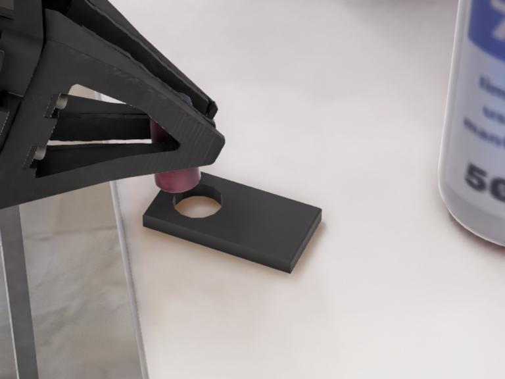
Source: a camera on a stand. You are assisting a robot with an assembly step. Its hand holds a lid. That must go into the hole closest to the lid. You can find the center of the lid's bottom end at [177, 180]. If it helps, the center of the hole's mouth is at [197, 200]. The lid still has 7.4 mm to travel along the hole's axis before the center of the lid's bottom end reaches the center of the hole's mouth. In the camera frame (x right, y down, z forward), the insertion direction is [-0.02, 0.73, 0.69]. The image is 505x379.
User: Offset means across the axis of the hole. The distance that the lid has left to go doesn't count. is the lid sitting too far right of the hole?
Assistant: no
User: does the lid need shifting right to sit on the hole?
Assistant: yes
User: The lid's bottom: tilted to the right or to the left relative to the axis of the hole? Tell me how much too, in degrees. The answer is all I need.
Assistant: 4 degrees right
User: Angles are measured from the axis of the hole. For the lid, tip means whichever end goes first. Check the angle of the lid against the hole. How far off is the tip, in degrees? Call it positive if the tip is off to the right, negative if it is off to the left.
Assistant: +4°
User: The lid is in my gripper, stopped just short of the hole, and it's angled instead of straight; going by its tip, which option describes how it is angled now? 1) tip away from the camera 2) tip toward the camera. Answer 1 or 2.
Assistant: 2
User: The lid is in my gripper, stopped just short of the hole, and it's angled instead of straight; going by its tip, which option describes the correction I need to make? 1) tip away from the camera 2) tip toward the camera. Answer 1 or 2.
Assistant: 1
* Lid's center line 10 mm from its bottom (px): [175, 157]
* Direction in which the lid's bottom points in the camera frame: [0.05, 0.81, 0.59]
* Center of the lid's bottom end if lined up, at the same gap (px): [197, 185]
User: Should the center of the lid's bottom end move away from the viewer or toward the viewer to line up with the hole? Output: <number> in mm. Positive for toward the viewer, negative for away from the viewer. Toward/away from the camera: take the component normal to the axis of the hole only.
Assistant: 2.8
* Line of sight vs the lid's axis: 54 degrees
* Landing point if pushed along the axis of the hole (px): [178, 195]
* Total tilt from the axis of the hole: 8 degrees
